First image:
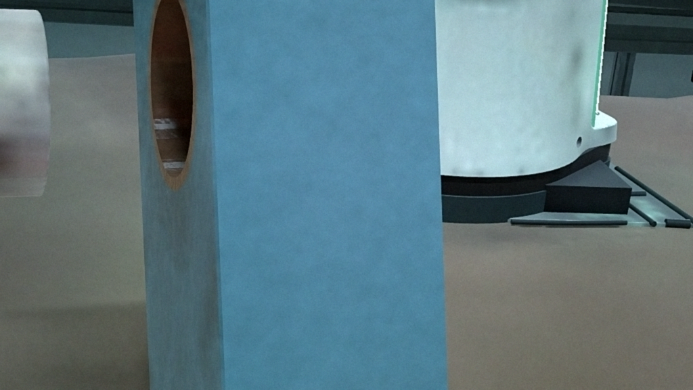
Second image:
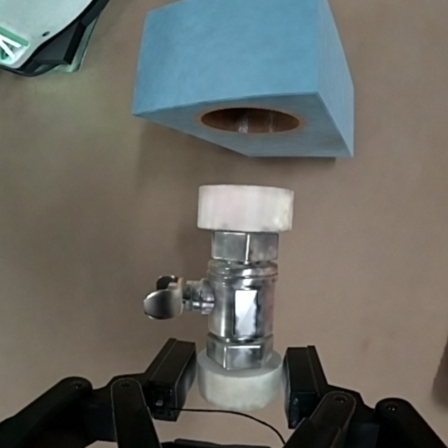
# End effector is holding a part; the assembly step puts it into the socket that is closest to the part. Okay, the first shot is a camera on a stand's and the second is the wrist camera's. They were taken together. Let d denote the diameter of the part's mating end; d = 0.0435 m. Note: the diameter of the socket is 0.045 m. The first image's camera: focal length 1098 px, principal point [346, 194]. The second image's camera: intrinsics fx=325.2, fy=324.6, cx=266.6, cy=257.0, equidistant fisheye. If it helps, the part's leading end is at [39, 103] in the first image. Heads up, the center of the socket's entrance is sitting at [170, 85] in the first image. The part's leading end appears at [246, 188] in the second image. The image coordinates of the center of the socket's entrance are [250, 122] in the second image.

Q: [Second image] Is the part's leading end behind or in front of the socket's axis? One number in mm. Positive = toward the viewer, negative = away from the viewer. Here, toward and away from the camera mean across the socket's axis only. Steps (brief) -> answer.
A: The second image: leading end at [246, 188], socket at [250, 122]
The first image: leading end at [39, 103], socket at [170, 85]
Let g be the gap along the axis, d the offset away from the second image's camera, and s the offset to the right in the second image
s ≈ -0.2 mm
In the second image it looks 31.1 mm out along the axis: 0.97 g + 0.26 d = 31.1
In the first image it looks 3.9 mm across the axis (down is positive): 0.94 d + 0.34 s = 3.9
Solving: g = 30.9 mm, d = 4.2 mm
Answer: -4.2

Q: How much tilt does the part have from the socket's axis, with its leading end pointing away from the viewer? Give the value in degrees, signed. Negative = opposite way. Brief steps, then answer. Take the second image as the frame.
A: If it were straight, the part would be seen about 87° from end-on
It's seen about 86° from end-on
Its back end leans 87 - 86 = 1° toward the viewer, so its leading end points away from the viewer
Answer: +1
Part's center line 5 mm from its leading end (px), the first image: [17, 103]
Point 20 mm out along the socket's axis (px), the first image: [87, 86]
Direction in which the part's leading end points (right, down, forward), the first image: [0.93, -0.03, 0.37]
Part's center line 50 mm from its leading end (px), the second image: [241, 294]
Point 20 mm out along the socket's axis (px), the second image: [248, 164]
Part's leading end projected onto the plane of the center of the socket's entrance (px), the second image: [249, 124]
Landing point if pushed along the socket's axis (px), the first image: [169, 101]
